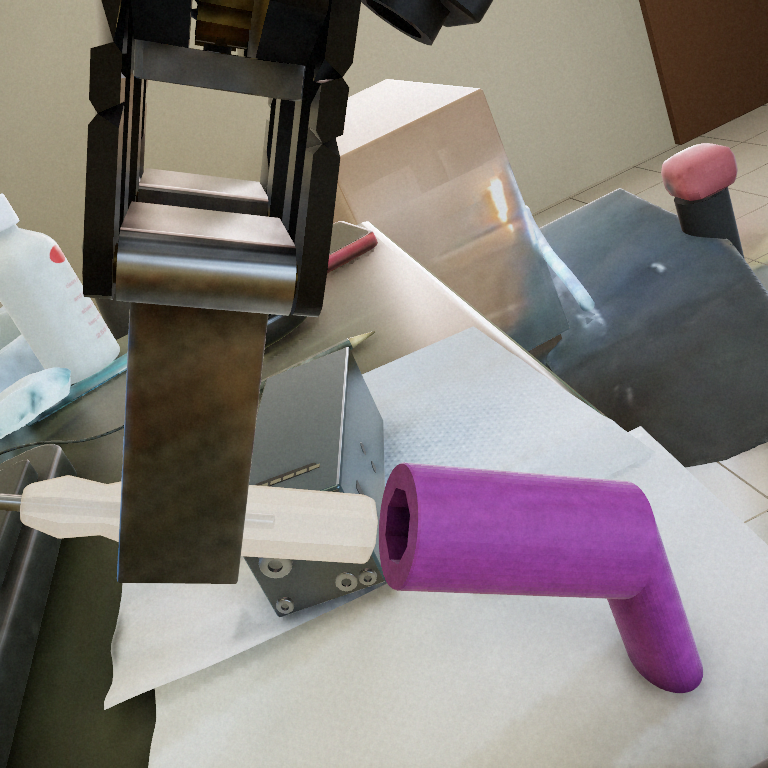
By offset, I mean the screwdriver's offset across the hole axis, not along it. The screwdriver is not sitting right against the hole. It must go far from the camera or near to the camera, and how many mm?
Far from the camera, by 3 mm.
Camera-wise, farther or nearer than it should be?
Nearer
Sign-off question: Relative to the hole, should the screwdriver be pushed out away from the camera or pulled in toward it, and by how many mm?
Out away from the camera, 3 mm
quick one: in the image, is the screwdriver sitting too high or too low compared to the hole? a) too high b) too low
b
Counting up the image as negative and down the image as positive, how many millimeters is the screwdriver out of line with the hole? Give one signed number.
+1 mm
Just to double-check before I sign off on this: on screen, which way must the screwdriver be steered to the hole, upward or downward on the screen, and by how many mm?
Upward, 1 mm
